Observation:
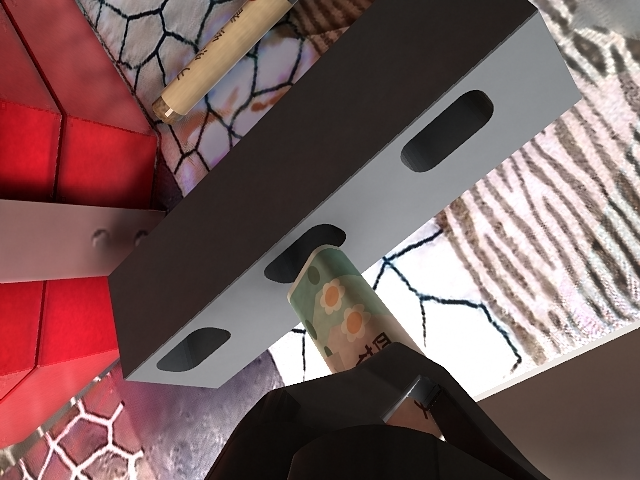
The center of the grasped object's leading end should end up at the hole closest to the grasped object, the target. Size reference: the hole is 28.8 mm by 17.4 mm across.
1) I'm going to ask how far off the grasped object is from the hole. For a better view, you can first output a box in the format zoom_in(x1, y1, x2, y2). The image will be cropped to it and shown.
zoom_in(160, 140, 500, 480)
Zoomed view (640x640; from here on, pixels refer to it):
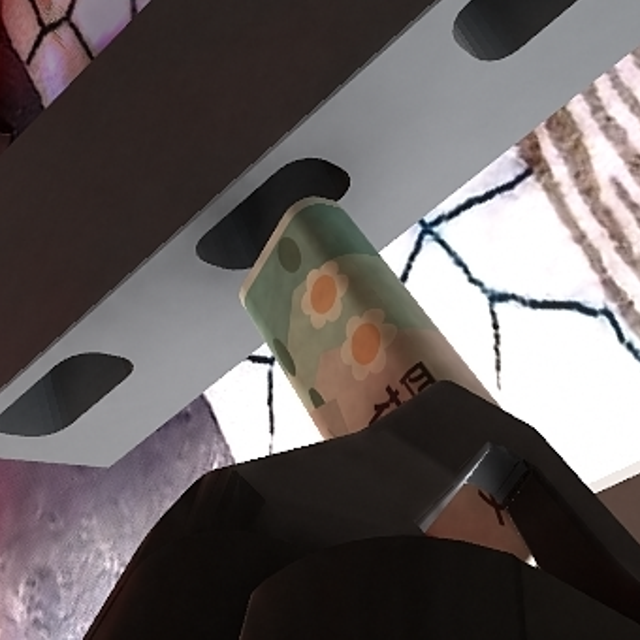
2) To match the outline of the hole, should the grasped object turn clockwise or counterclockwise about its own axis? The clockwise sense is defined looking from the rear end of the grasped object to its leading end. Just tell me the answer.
Clockwise
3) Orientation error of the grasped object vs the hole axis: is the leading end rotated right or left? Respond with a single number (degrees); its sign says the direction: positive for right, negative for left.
-8
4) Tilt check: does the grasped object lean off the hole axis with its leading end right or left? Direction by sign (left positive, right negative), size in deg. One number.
8
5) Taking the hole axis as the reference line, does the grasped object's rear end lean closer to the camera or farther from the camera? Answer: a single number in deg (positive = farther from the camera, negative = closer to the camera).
-12
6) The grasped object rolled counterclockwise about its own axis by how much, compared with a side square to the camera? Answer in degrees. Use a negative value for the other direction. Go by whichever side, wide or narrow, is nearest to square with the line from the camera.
33
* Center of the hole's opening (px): [273, 216]
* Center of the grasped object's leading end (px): [289, 252]
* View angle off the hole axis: 56°
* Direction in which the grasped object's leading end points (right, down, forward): [-0.43, -0.56, 0.71]
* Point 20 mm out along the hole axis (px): [315, 312]
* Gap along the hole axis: 7.8 mm
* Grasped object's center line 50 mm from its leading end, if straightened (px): [416, 536]
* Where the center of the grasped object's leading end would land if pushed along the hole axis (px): [273, 217]
